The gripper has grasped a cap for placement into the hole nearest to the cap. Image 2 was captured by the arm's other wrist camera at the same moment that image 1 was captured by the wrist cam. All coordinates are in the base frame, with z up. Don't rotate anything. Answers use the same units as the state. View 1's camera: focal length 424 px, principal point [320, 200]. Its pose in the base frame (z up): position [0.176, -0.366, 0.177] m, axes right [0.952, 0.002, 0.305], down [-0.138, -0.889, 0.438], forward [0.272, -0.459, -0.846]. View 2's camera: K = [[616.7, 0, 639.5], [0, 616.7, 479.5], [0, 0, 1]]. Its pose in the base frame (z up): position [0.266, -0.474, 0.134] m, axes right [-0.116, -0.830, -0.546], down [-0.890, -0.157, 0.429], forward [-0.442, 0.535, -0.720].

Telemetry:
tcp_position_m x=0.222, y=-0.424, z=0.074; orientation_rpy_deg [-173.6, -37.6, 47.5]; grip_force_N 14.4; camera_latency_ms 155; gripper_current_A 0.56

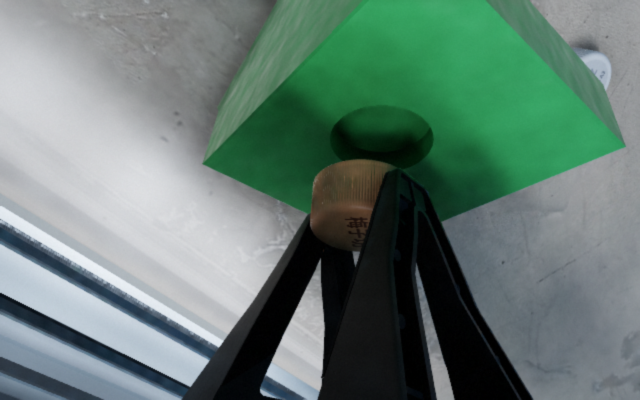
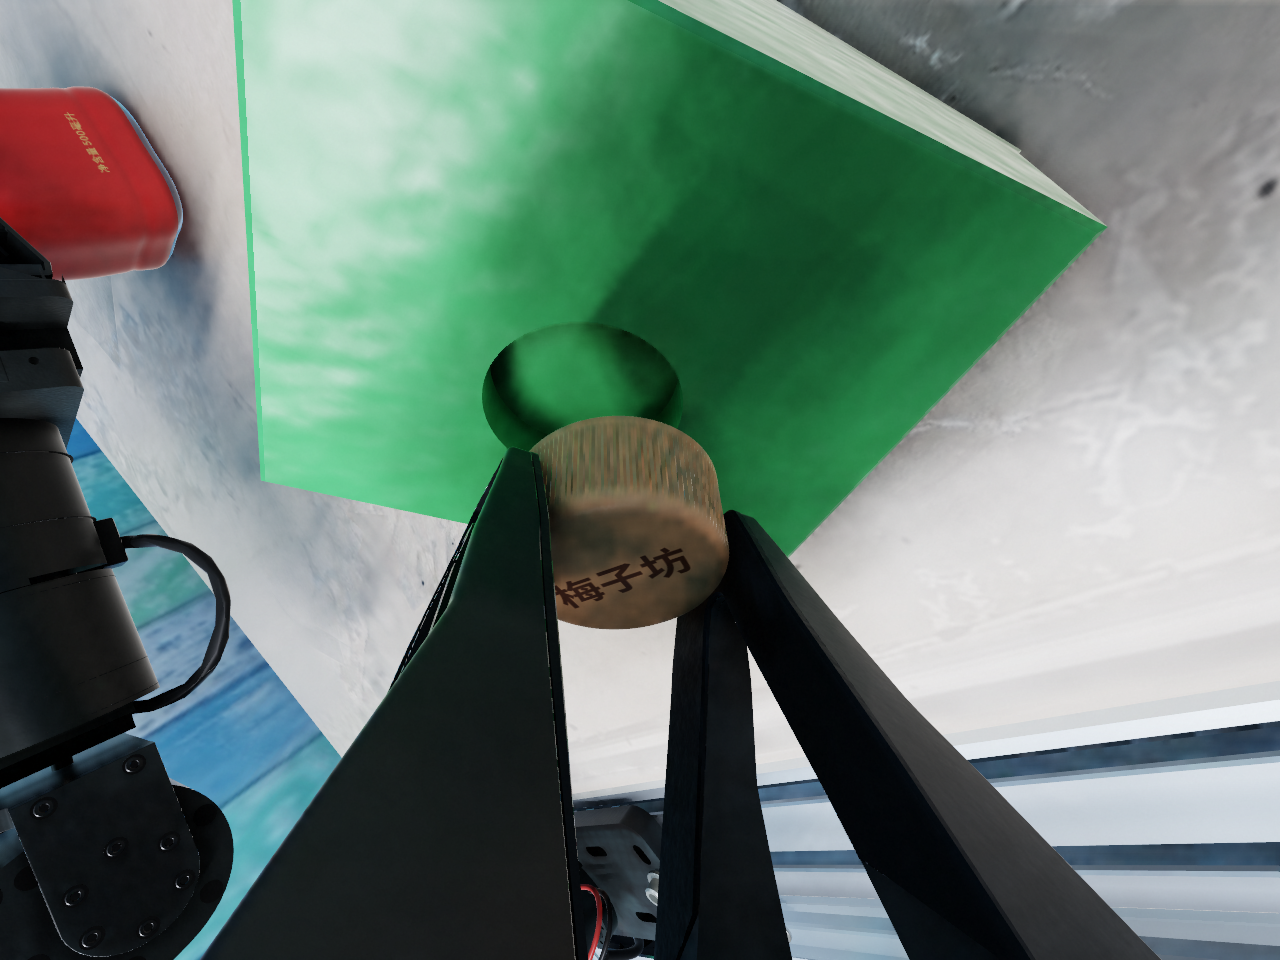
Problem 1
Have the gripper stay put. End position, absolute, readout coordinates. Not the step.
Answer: x=0.222, y=-0.424, z=0.074
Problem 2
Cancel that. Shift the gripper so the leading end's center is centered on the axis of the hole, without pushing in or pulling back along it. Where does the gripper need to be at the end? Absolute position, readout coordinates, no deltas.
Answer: x=0.226, y=-0.421, z=0.078
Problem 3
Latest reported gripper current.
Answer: 0.56 A
